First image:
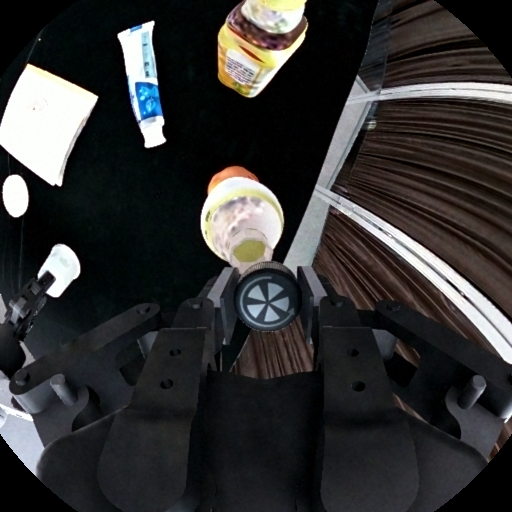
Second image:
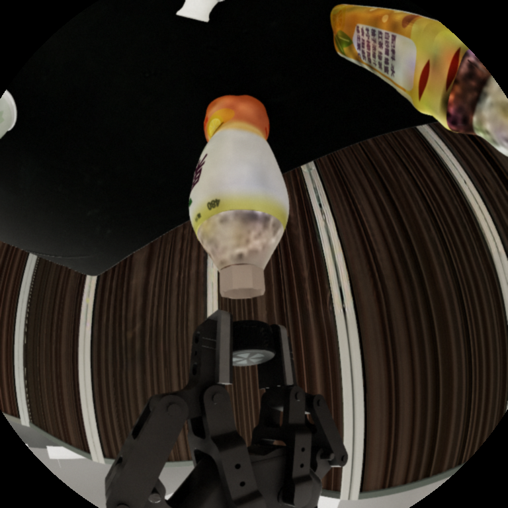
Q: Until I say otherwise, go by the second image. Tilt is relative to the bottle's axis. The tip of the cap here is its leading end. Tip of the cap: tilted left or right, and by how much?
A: Left by 2°

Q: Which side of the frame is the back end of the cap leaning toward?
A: Right

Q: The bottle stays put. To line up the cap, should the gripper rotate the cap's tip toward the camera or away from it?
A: Rotate the tip 22° toward the camera.

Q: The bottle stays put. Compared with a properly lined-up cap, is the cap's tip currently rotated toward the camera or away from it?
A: The tip is rotated 22° away from the camera.

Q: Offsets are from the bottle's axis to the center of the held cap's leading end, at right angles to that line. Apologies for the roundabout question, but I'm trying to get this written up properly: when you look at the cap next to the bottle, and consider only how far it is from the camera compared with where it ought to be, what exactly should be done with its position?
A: Move it closer to the camera

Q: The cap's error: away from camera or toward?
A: Away from the camera.

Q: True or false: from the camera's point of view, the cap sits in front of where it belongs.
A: False
